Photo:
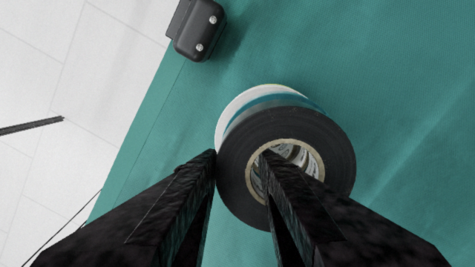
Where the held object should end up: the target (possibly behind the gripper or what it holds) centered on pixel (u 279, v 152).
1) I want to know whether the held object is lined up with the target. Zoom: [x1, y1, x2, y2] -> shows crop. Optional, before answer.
[190, 50, 400, 260]
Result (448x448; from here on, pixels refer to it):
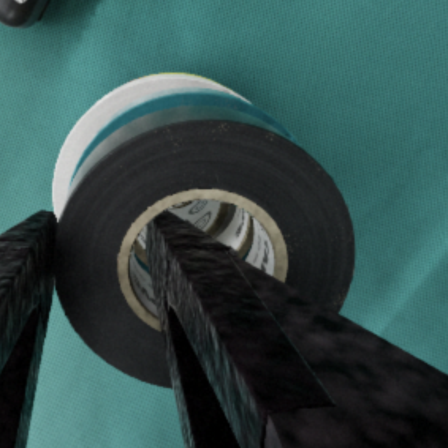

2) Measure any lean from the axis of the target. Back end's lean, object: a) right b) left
a

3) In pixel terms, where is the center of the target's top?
(189, 219)

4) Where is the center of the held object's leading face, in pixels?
(191, 234)

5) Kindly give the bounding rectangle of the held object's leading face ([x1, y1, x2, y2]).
[61, 105, 324, 344]

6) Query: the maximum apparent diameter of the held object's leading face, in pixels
263 px

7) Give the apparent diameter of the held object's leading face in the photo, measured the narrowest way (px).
239 px

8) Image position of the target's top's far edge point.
(213, 331)

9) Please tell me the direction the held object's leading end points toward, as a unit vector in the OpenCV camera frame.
[0.05, -0.30, 0.95]

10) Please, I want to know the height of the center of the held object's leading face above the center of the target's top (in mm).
11.6 mm

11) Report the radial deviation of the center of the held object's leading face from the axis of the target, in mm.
0.5 mm
